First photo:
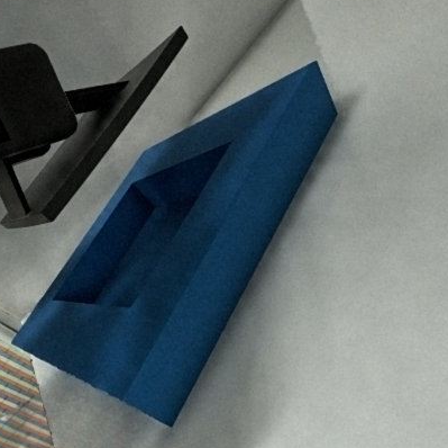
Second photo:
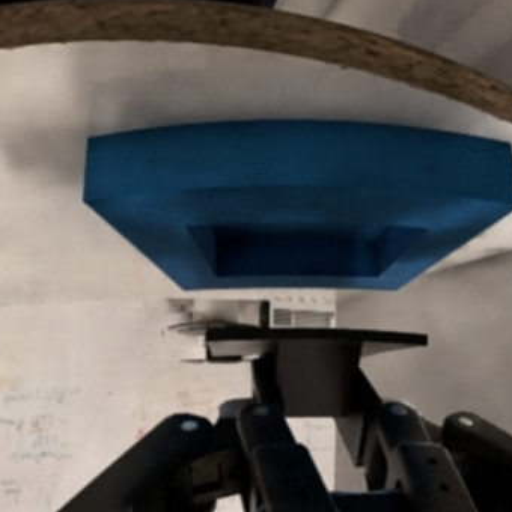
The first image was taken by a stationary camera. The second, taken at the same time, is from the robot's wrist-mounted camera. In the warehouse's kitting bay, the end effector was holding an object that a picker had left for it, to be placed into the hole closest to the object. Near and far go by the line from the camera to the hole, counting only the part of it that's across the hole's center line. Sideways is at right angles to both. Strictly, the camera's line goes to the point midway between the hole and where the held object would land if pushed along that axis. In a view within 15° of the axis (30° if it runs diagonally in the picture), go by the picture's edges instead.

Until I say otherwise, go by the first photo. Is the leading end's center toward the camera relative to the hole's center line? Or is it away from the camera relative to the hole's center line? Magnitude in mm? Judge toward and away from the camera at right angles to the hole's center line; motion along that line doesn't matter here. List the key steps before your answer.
The first photo: leading end at [86, 151], hole at [131, 229]
The second photo: leading end at [302, 337], hole at [302, 254]
Let g be the gap along the axis, d the offset away from the first photo's camera, and s the offset to the right in the first photo
s ≈ 8.2 mm
In the first photo it looks 28.1 mm out along the axis: 0.95 g + 0.31 d - 0.01 s = 28.1
In the second photo it looks -0.4 mm across the axis (right is positive): 0.86 d - 0.52 s = -0.4
Solving: g = 28.2 mm, d = 4.5 mm
Answer: 4.5 mm away
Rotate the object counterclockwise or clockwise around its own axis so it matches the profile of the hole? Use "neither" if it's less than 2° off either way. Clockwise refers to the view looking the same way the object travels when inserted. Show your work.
Across its leading end, its midline runs from [28, 228] to [139, 80]
Matched to the hole, that would run from [30, 228] to [134, 84]
So it's rolled about 6° clockwise
Answer: counterclockwise
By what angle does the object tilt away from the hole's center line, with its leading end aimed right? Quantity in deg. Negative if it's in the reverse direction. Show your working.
Leading end at [86, 151]
10 mm back along its center line: [61, 126]
If it were straight, that would be at [61, 125]
The difference has a component of 0.5 px left
At about 3.09 px/mm, that's 0.5 / 3.09 = 0.2 mm
Its rear end leans asin(0.2 / 10) = 1° that way, so its leading end points right
Answer: 1
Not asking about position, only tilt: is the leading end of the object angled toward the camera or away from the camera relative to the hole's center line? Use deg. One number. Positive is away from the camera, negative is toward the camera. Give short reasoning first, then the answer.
If it were straight, the object would be seen about 83° from end-on
It's seen about 83° from end-on
Its rear end leans 83 - 83 = 0°
Answer: 0
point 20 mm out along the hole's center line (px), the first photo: [90, 189]
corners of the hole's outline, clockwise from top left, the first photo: [132, 182], [232, 140], [130, 308], [52, 299]
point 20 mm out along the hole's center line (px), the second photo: [303, 311]
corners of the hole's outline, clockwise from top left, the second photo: [184, 225], [429, 228], [377, 277], [216, 277]
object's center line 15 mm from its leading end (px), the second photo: [303, 379]
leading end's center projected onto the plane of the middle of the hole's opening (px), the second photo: [301, 260]
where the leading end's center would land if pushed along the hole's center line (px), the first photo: [143, 211]
